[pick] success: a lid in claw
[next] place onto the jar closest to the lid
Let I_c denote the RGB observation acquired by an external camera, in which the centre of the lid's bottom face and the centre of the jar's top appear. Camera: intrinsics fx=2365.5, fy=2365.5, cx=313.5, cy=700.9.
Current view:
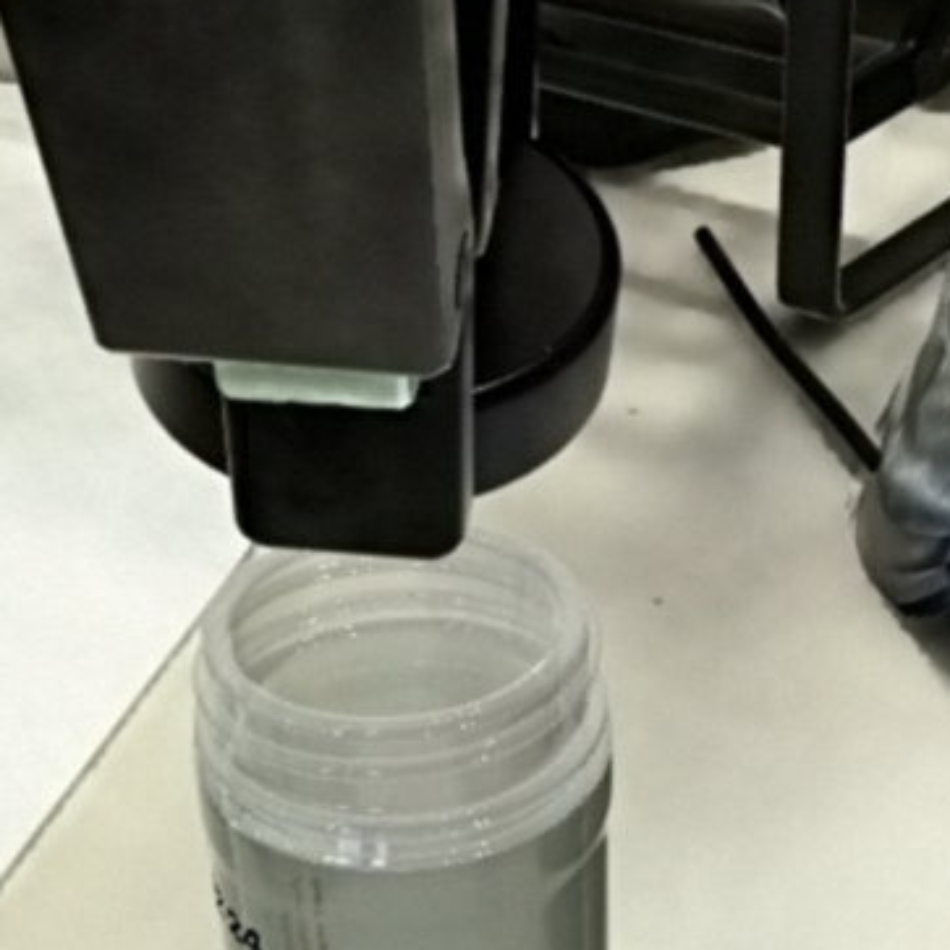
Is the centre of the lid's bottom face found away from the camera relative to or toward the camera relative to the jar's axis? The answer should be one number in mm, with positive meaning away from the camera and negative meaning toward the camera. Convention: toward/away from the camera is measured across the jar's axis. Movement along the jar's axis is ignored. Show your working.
Leading end at (369, 340), jar at (392, 613)
Gap along the axis ≈ 31.7 mm
Pushed straight on, it lands at (387, 595)
Its miss has a component of 18.6 px away from the camera
Scale that way ≈ 4.98 px/mm
Offset = 18.6 / 4.98 = 3.7 mm
=> 3.7
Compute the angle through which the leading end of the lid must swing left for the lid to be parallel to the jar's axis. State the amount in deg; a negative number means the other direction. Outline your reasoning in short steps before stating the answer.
Leading end at (369, 340)
10 mm back along its center line: (372, 265)
If it were straight, that would be at (362, 251)
The difference has a component of 9.1 px right
At about 9.93 px/mm, that's 9.1 / 9.93 = 0.9 mm
Its top leans asin(0.9 / 10) = 5° that way, so its leading end points left
=> -5
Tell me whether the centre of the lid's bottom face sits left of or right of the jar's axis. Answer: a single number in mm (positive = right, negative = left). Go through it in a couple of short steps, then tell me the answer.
Leading end at (369, 340), jar at (392, 613)
Gap along the axis ≈ 31.7 mm
Pushed straight on, it lands at (387, 595)
Its miss has a component of 3.3 px left
Scale that way ≈ 9.03 px/mm
Offset = 3.3 / 9.03 = 0.4 mm
=> -0.4
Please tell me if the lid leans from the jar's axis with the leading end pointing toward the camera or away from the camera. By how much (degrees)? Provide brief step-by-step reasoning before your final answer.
If it were straight, the lid would be seen about 63° from end-on
It's seen about 48° from end-on
Its top leans 63 - 48 = 15° toward the camera, so its leading end points away from the camera
=> Away, 15°
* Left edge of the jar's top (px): (197, 628)
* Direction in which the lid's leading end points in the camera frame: [-0.02, 0.64, 0.77]
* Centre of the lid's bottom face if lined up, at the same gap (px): (373, 356)
